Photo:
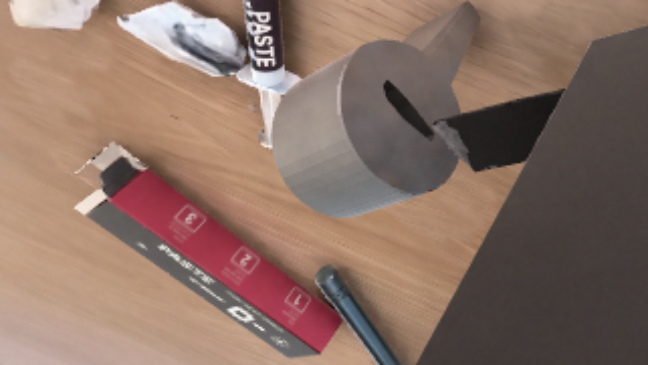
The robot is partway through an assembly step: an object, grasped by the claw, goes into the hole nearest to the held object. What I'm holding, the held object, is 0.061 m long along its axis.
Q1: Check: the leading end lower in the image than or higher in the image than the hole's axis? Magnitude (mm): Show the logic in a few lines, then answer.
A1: Leading end at (450, 148), hole at (408, 112)
Gap along the axis ≈ 13.3 mm
Pushed straight in, it lands at (406, 164)
Its miss has a component of 47.2 px toward the bottom of the picture
Scale that way ≈ 4.42 px/mm
Offset = 47.2 / 4.42 = 10.7 mm
Answer: lower, 10.7 mm
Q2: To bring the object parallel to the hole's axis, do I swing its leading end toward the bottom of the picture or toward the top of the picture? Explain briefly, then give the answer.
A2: Leading end at (450, 148)
20 mm back along its center line: (528, 131)
If it were straight, that would be at (526, 119)
The difference has a component of 11.5 px toward the bottom of the picture
At about 5.31 px/mm, that's 11.5 / 5.31 = 2.2 mm
Its back end leans asin(2.2 / 20) = 6° that way, so its leading end points toward the top of the picture
Answer: down
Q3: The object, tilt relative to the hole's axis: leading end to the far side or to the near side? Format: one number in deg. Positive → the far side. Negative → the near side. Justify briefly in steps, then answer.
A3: If it were straight, the object would be seen about 49° from end-on
It's seen about 48° from end-on
Its back end leans 49 - 48 = 1° to the near side, so its leading end points to the far side
Answer: 1
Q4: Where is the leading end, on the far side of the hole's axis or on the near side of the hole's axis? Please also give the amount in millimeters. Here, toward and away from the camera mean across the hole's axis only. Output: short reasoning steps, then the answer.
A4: Leading end at (450, 148), hole at (408, 112)
Gap along the axis ≈ 13.3 mm
Pushed straight in, it lands at (406, 164)
Its miss has a component of 21.3 px to the near side
Scale that way ≈ 3.23 px/mm
Offset = 21.3 / 3.23 = 6.6 mm
Answer: near side, 6.6 mm
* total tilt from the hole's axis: 6°
